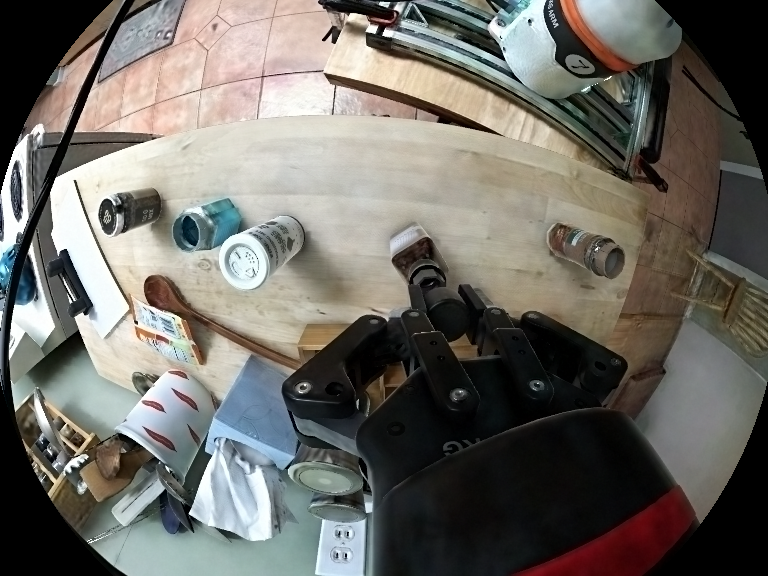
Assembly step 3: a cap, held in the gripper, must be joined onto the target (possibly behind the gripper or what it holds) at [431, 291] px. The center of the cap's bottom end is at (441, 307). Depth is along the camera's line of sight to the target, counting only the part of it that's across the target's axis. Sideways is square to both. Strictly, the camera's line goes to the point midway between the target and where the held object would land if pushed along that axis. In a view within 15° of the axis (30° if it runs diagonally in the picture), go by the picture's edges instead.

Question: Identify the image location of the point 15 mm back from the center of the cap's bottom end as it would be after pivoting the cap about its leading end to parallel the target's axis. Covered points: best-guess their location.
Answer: (446, 319)

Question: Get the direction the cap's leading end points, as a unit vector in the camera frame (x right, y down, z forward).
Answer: [0.00, -0.37, 0.93]

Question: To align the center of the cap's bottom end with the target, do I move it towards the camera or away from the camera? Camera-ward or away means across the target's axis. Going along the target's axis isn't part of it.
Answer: towards

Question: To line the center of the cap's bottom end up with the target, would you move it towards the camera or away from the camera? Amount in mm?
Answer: towards, 3.5 mm

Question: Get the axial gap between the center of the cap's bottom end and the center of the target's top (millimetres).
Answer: 19.7 mm

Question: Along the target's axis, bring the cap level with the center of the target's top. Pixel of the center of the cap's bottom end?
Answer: (435, 294)

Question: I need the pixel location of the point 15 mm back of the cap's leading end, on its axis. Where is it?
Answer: (446, 319)
